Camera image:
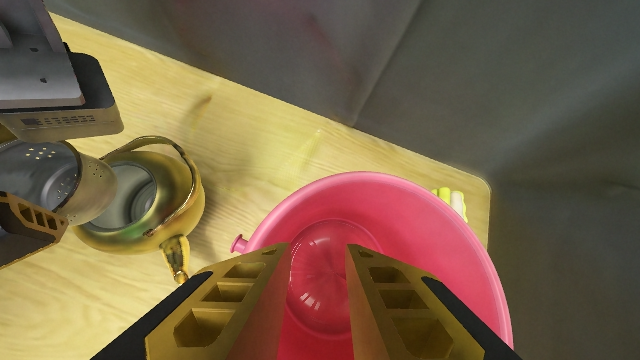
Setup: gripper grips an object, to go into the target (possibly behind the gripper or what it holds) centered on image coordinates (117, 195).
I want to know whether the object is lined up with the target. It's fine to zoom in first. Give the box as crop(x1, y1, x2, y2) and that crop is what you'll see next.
crop(0, 120, 190, 310)
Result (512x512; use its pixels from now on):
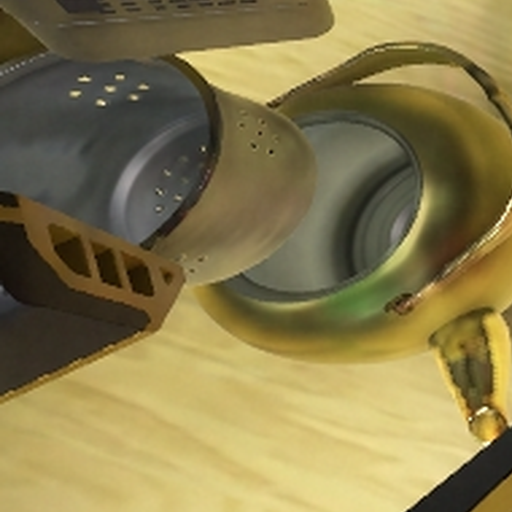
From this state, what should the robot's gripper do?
Move the object 4.1 mm toward the top of the picture and 4.5 mm to the near side. Then slide it straight in.
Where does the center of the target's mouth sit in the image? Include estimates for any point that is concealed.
(316, 202)
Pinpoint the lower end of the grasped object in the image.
(221, 193)
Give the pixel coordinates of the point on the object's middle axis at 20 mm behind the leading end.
(156, 179)
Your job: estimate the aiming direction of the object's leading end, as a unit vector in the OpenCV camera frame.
[-0.12, 0.27, 0.96]
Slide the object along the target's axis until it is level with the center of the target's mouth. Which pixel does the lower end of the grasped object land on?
(299, 209)
